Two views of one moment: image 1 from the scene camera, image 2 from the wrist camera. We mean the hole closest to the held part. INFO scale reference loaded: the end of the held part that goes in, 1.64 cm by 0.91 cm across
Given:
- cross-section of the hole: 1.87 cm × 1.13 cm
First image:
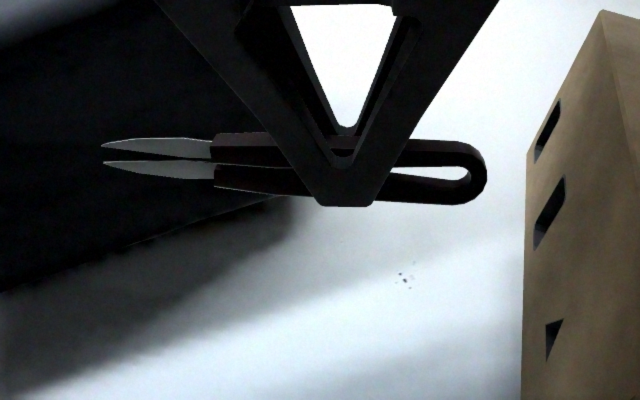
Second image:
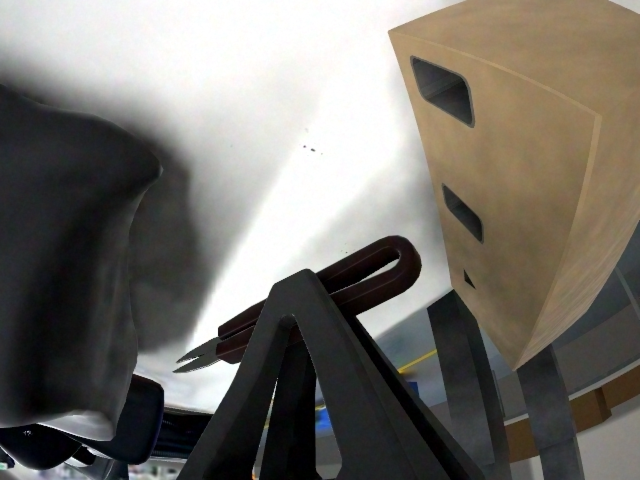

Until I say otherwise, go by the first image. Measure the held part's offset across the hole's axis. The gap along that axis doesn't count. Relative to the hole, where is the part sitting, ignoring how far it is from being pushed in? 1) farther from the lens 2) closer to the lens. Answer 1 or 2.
2
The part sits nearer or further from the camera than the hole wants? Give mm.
Nearer, 0.6 mm.
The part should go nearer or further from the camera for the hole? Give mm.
Further, 0.6 mm.
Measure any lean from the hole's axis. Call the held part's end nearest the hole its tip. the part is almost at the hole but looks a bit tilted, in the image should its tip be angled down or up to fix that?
its tip should be angled down.
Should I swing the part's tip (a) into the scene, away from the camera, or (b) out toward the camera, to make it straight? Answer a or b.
b
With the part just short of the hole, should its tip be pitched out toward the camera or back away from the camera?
Out toward the camera
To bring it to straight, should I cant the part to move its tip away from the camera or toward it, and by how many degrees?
Tip toward the camera, 2°
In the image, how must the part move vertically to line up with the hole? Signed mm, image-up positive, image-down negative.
-4.6 mm
